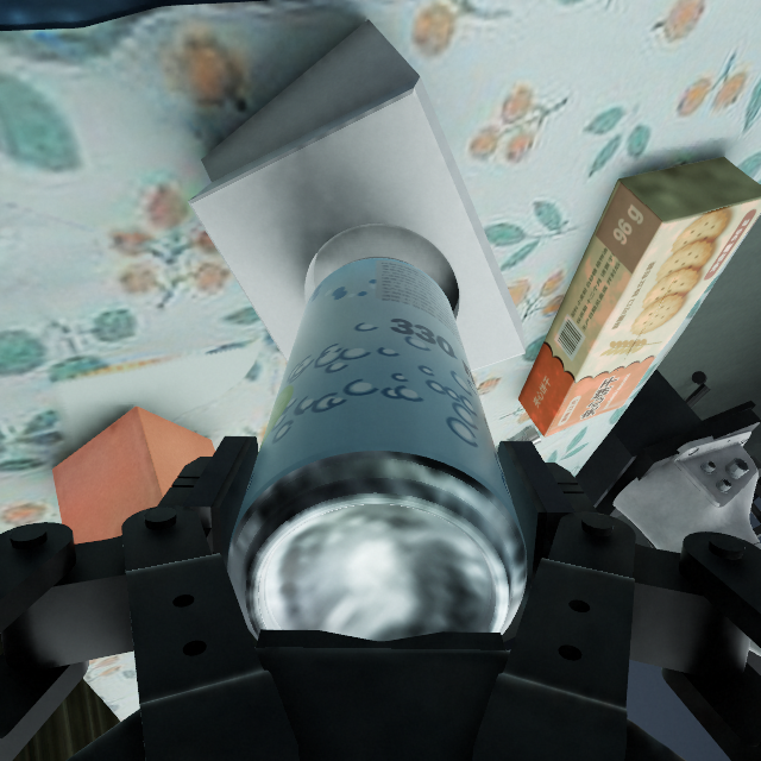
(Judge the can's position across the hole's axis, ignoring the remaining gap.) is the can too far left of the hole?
no
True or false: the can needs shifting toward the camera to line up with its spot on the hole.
True
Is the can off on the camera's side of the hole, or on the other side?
the other side
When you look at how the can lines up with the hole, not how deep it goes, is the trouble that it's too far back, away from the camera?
Yes
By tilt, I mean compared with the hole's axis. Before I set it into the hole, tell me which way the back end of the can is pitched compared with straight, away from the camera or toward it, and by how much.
Toward the camera by 9°
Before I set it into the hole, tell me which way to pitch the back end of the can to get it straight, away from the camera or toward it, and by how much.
Away from the camera by 9°
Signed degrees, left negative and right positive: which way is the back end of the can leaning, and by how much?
+5°
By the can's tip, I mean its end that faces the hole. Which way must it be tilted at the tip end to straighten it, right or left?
right
